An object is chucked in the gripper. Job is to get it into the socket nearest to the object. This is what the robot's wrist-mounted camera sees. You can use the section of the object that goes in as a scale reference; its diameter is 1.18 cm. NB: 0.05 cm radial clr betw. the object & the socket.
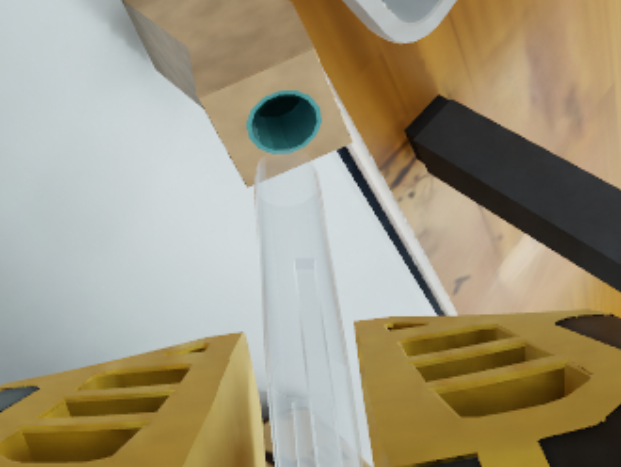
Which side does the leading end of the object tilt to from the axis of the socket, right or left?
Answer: right
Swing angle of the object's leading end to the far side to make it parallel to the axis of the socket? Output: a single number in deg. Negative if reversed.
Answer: 0.4
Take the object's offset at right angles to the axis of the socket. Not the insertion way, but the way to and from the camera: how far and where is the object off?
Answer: 3.4 mm too far from the camera
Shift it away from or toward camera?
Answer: Toward
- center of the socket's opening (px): (284, 123)
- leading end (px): (285, 171)
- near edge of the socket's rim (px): (275, 96)
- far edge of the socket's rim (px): (293, 148)
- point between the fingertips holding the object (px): (307, 374)
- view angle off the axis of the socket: 35.1°
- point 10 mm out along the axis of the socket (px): (295, 153)
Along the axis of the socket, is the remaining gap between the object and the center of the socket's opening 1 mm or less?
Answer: no
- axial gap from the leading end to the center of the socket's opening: 9.7 mm
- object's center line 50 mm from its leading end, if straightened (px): (360, 393)
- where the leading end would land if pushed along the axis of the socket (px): (275, 141)
